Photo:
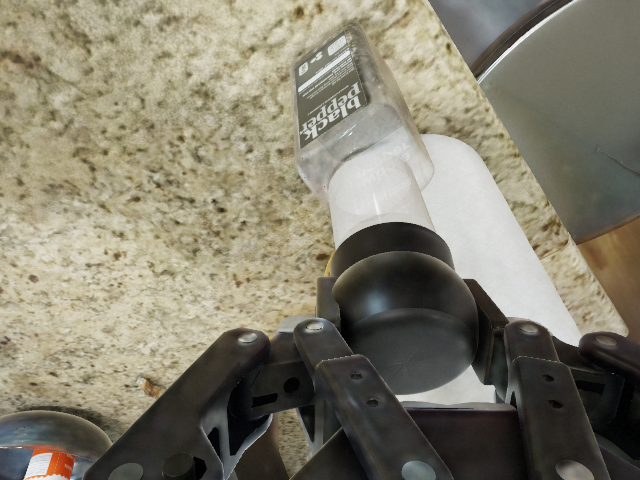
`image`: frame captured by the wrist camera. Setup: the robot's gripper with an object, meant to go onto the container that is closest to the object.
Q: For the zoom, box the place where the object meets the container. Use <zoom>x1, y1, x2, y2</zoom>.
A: <zoom>290, 130, 530, 370</zoom>
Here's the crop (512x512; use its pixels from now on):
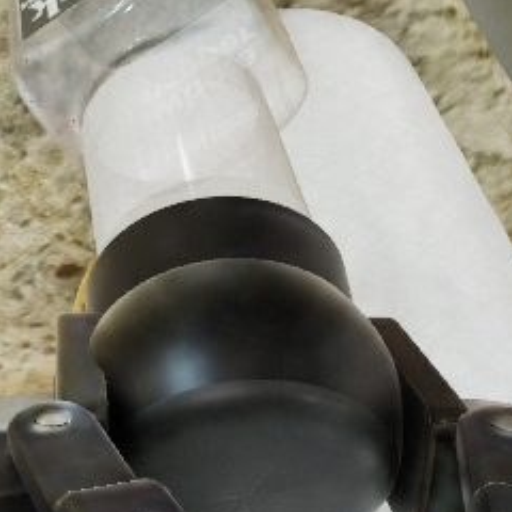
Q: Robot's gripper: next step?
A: Swing the object's rear end 4° to the right and 4° further from the camera, pivoting on its leading end. Then push it straight on.
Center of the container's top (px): (207, 258)
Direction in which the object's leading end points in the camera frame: [0.01, -0.65, 0.76]
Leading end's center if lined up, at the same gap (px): (216, 296)
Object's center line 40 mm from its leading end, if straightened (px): (262, 485)
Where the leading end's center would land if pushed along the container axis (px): (204, 258)
